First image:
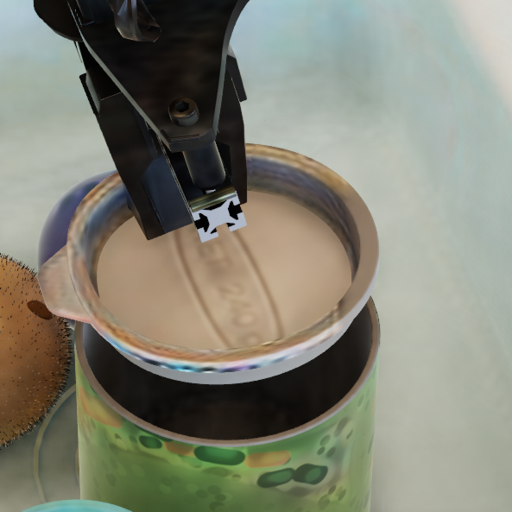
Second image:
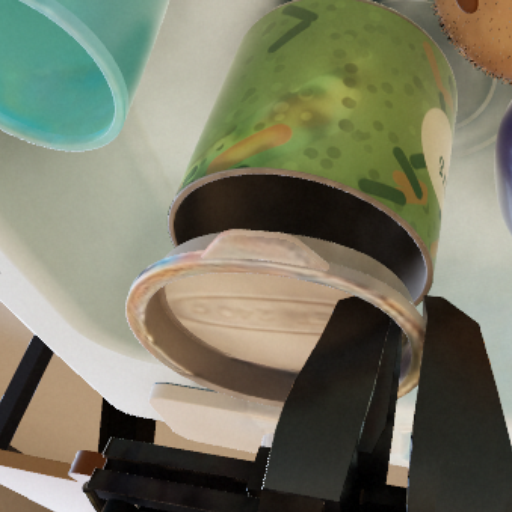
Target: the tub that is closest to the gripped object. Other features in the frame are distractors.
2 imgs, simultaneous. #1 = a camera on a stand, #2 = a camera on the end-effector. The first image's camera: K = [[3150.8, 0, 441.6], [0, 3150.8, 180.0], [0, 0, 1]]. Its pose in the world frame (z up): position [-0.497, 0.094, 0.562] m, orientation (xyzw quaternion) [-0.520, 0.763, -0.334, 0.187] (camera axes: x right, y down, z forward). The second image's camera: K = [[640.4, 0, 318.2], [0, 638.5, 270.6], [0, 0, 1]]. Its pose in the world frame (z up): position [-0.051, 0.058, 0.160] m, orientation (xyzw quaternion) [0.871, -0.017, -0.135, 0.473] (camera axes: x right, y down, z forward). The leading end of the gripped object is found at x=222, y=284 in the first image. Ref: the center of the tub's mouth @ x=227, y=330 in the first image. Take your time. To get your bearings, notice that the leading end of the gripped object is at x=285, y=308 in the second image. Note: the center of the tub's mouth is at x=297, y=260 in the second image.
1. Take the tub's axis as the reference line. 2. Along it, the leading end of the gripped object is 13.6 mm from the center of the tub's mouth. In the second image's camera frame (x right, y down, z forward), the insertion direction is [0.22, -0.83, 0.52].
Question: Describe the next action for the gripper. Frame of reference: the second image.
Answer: Tilt the gripped object's rear end 3 degrees left and 4 degrees to the far side, pivoting on its leading end. Shift the gripped object 1.3 mm to the far side. Then slide it straight in.
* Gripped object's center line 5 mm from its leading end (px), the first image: x=220, y=266
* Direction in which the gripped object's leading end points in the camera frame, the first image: [0.01, 0.74, 0.67]
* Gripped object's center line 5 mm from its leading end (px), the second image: x=280, y=327
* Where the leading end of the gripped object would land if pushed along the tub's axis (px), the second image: x=299, y=257
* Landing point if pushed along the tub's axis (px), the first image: x=221, y=329
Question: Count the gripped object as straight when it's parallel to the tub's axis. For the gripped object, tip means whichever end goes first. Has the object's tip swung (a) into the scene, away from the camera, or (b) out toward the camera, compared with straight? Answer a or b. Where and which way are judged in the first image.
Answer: b
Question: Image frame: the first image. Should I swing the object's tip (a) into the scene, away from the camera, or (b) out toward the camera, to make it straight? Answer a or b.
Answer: a
